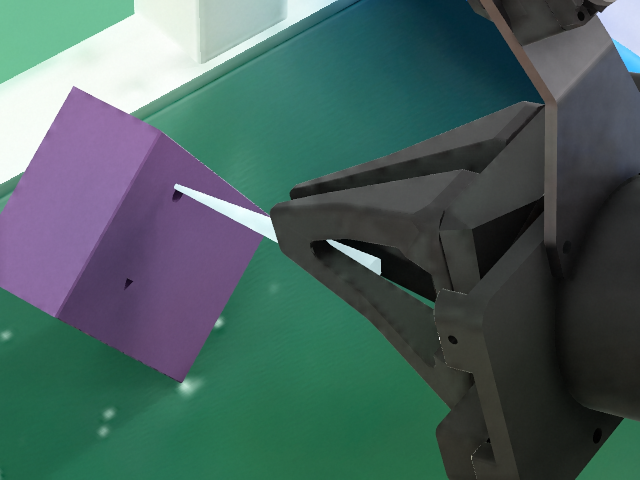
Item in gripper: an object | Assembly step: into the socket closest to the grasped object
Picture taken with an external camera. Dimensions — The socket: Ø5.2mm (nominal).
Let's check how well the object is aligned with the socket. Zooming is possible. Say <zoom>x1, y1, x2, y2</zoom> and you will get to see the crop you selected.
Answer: <zoom>130, 110, 270, 250</zoom>
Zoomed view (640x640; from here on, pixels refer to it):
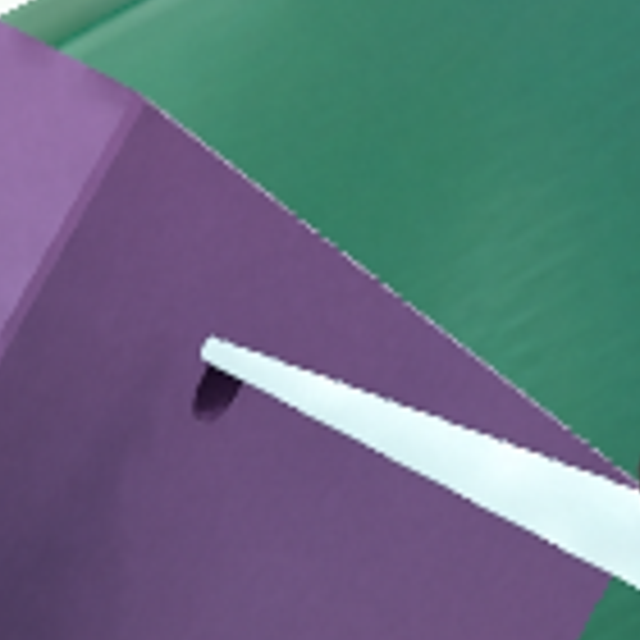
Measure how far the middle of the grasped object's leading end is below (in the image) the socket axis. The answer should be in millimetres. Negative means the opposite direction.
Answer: -1.7
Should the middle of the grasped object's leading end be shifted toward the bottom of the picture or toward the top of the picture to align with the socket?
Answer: Down
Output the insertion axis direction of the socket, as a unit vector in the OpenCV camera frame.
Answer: [-0.82, -0.42, 0.40]
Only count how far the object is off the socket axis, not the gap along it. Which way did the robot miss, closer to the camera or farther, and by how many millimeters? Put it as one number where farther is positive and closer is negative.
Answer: -9.3 mm
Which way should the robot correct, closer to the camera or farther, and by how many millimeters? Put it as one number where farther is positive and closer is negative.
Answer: +9.3 mm
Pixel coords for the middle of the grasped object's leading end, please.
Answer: [208, 348]
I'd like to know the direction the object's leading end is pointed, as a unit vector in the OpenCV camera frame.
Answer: [-0.82, -0.36, 0.45]
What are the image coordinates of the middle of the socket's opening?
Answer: [219, 385]
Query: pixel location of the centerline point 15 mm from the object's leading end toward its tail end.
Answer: [409, 437]
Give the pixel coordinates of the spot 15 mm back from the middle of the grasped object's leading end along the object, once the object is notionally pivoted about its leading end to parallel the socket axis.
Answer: [409, 452]
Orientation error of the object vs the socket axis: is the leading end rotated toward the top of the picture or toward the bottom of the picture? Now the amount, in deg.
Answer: 3° down
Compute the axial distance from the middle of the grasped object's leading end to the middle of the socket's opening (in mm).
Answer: 3.0
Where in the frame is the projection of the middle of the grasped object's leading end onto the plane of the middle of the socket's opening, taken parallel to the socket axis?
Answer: [169, 327]
